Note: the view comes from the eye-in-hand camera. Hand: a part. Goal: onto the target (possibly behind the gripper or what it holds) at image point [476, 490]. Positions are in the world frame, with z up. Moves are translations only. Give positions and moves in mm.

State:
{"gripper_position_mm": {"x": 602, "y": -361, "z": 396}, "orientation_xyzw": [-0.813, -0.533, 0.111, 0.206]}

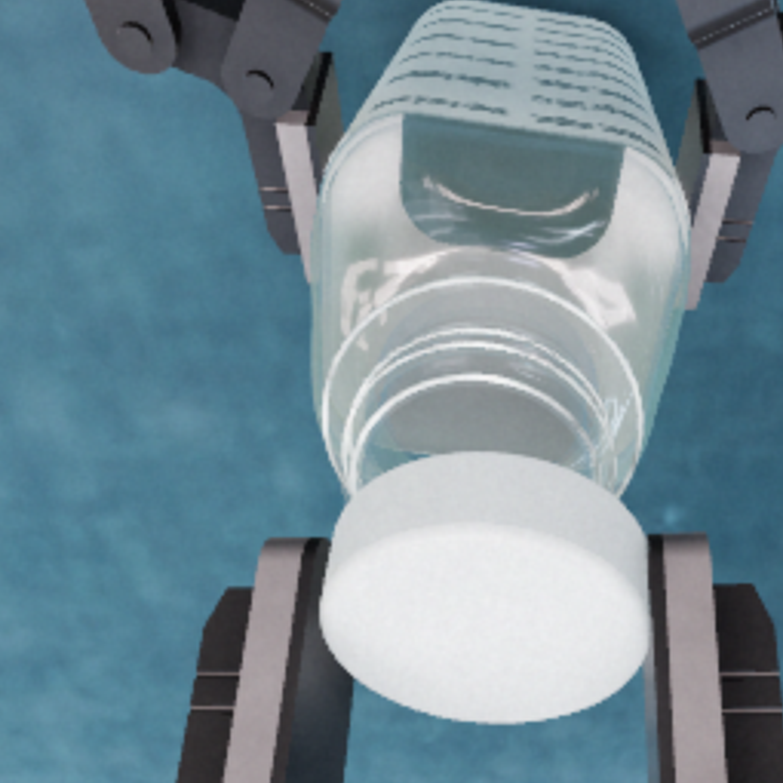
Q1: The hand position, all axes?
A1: {"x": 602, "y": -361, "z": 396}
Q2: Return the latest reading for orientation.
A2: [-0.813, -0.533, 0.111, 0.206]
